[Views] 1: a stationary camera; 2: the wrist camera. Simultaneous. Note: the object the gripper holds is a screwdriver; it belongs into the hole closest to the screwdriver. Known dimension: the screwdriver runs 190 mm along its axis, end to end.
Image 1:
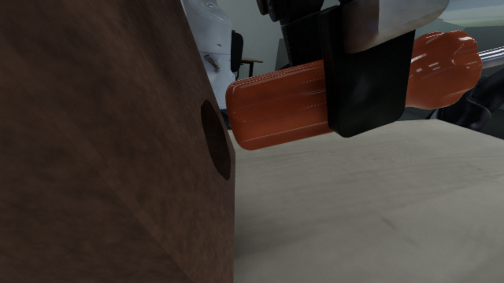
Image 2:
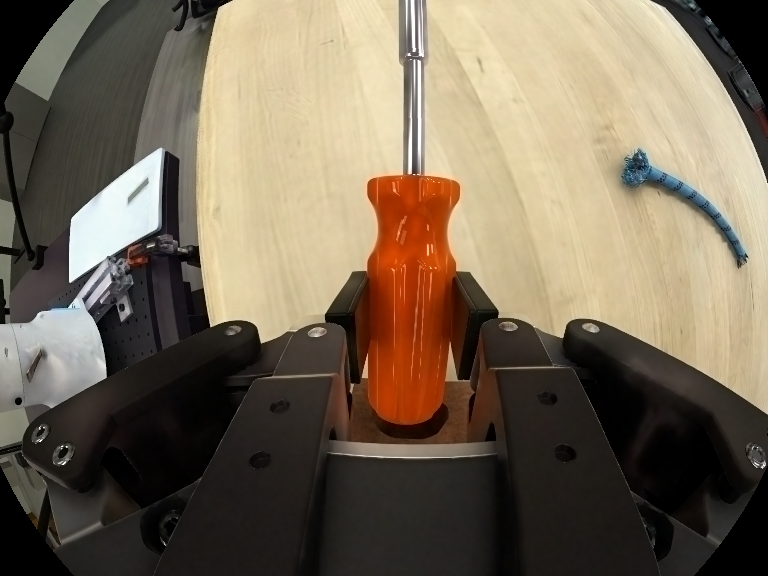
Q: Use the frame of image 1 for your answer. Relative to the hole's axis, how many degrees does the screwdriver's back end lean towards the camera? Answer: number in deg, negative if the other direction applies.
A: -1

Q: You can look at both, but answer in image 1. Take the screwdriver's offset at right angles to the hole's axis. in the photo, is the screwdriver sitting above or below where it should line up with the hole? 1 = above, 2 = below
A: 1

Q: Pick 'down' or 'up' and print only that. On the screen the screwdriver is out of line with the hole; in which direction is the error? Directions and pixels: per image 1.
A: up
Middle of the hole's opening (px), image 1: [218, 139]
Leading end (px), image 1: [231, 119]
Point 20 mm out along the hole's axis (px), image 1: [264, 127]
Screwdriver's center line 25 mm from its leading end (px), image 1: [290, 105]
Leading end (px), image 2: [404, 407]
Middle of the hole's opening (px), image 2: [409, 411]
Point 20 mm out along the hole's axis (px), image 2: [412, 374]
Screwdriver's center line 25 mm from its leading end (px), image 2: [408, 353]
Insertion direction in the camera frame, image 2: [-0.02, 0.95, 0.30]
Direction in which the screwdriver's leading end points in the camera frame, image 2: [-0.01, 0.96, 0.27]
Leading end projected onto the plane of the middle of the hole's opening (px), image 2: [403, 421]
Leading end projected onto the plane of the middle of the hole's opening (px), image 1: [213, 124]
